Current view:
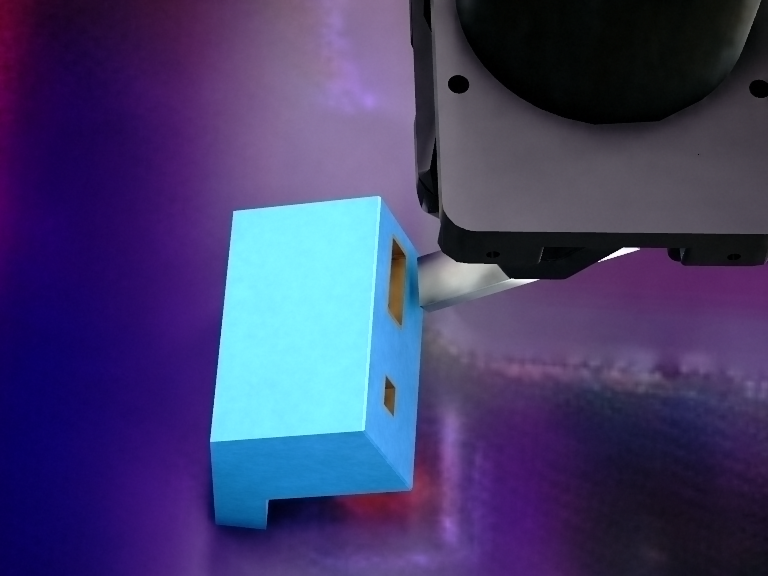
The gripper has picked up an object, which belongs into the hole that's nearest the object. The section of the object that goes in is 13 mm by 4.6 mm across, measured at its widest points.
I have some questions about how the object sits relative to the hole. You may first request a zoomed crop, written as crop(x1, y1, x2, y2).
crop(380, 210, 540, 370)
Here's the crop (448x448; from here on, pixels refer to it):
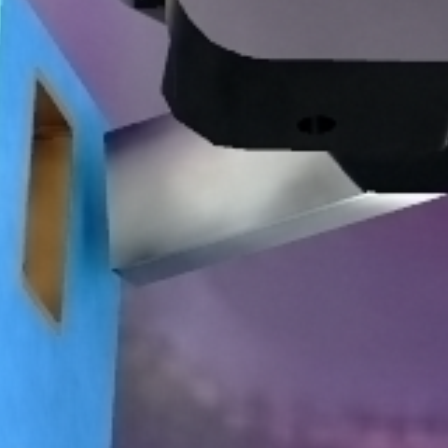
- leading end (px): [121, 209]
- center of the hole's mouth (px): [48, 201]
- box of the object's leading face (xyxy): [103, 130, 139, 289]
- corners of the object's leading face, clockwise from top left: [103, 130], [131, 149], [139, 289], [110, 270]
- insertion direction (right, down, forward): [-0.95, 0.09, 0.30]
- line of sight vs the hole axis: 73°
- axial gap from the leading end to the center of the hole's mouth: 3.5 mm
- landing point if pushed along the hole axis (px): [81, 213]
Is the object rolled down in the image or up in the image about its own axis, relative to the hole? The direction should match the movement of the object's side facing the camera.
down
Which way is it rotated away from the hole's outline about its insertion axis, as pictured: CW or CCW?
CCW
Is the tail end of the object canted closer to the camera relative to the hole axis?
yes
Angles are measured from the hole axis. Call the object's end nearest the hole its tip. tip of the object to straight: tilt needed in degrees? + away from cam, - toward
-10°
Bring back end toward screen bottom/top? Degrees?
Toward screen bottom, 10°
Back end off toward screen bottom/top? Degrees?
Toward screen top, 10°
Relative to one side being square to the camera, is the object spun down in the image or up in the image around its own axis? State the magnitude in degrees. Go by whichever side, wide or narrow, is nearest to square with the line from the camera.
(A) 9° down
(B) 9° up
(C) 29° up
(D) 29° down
C
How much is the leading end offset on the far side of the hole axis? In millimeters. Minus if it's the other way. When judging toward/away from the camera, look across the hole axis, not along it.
9.1
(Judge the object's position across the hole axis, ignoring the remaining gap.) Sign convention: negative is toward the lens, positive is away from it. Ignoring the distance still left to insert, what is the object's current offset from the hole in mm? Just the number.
9.1
